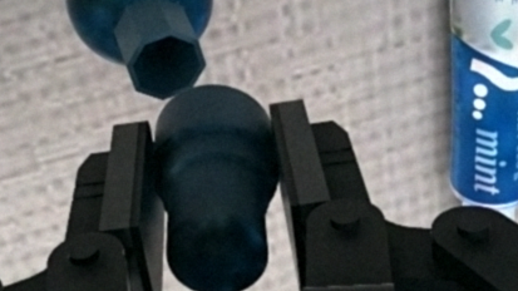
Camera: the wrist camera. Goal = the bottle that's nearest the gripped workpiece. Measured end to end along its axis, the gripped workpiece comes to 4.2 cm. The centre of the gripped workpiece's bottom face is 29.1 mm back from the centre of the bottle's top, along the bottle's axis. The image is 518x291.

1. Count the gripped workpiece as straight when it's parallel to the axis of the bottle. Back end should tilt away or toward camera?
away

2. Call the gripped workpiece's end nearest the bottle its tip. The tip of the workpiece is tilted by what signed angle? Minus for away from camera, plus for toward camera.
-8.8°

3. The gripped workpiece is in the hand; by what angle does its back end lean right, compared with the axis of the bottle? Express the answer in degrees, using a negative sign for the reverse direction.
-9.6

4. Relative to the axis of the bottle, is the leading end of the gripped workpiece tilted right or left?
Right

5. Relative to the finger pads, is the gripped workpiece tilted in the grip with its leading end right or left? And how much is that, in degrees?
Left, 0.4 degrees

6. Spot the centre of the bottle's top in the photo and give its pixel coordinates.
(166, 65)

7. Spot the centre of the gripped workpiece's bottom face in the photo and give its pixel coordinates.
(214, 133)

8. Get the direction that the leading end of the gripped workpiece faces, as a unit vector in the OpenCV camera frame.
[-0.04, -0.46, 0.89]

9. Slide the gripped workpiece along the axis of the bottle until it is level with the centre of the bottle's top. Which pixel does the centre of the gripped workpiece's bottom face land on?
(183, 62)

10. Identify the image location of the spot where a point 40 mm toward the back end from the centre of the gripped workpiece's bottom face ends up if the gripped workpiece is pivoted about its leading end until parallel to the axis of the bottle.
(270, 265)
